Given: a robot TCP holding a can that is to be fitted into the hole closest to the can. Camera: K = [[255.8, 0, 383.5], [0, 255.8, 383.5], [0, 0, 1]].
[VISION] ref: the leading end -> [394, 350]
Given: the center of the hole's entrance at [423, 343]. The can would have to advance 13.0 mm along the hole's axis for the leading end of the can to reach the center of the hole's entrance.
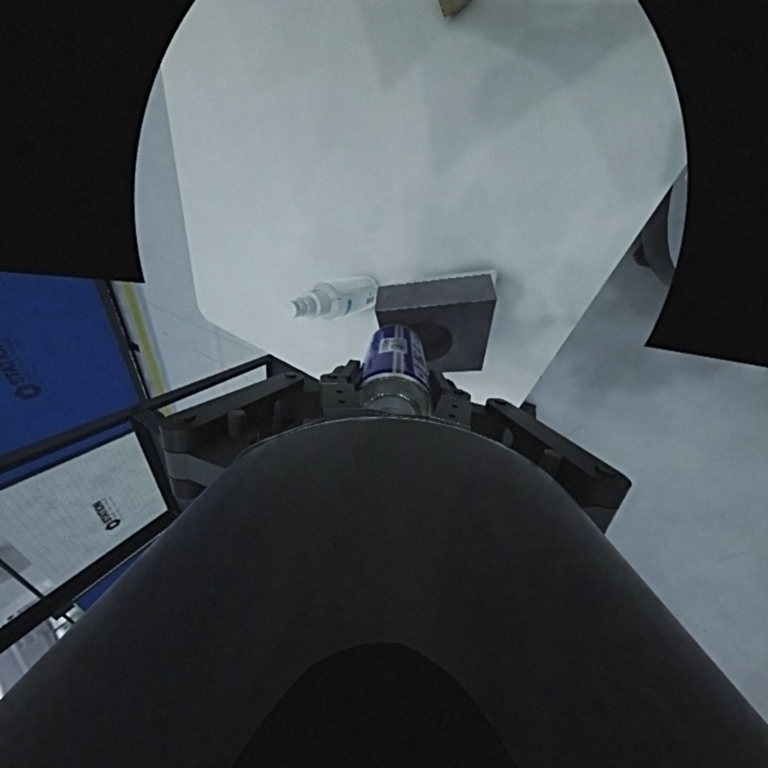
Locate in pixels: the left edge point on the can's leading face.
[368, 350]
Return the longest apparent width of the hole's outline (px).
58 px
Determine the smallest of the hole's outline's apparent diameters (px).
40 px
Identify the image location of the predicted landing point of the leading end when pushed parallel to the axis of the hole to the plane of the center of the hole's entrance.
[395, 338]
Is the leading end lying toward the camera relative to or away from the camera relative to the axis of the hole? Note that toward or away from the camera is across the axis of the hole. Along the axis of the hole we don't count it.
Toward
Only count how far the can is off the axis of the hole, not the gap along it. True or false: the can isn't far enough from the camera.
True
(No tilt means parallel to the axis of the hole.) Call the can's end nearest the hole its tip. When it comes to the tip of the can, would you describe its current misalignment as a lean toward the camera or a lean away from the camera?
Away
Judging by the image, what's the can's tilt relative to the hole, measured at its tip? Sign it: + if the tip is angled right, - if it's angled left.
-2.1°
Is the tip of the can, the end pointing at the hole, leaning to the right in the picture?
No
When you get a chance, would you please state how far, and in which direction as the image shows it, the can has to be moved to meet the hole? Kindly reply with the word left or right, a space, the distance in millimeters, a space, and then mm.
right 24.1 mm
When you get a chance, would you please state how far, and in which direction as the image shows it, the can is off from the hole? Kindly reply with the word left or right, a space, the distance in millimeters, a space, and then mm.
left 24.1 mm
